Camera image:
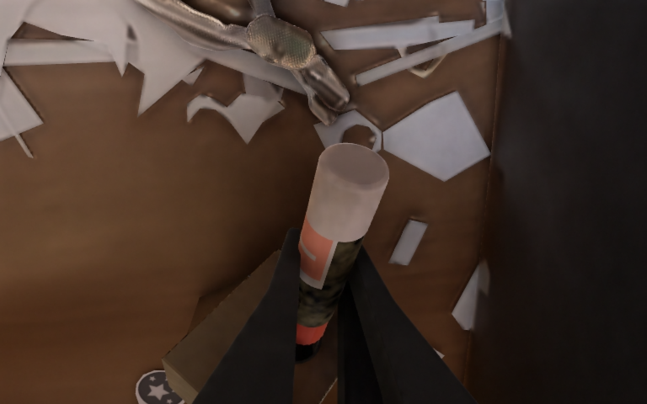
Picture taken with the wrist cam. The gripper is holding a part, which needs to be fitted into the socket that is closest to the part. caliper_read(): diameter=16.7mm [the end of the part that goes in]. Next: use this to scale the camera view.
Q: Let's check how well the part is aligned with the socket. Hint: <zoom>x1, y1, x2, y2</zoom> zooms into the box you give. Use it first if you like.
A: <zoom>210, 214, 400, 404</zoom>
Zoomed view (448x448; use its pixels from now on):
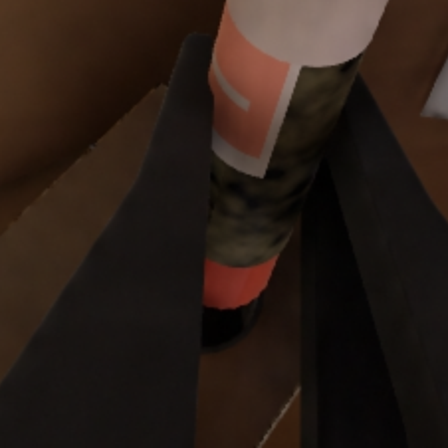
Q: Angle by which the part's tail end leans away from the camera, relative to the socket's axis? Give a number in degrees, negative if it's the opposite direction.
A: 4
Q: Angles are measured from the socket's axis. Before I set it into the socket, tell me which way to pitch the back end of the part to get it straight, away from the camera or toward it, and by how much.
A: Toward the camera by 4°
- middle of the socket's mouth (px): (200, 288)
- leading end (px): (220, 263)
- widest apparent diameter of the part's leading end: 103 px
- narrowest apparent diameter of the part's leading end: 92 px
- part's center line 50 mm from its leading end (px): (281, 71)
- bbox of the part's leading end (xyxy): [168, 217, 270, 311]
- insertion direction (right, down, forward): [-0.19, 0.65, 0.73]
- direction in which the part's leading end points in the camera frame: [-0.19, 0.70, 0.69]
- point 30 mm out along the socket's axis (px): (227, 207)
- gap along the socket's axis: 12 mm
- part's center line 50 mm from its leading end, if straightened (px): (279, 92)
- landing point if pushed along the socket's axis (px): (209, 293)
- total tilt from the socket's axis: 4°
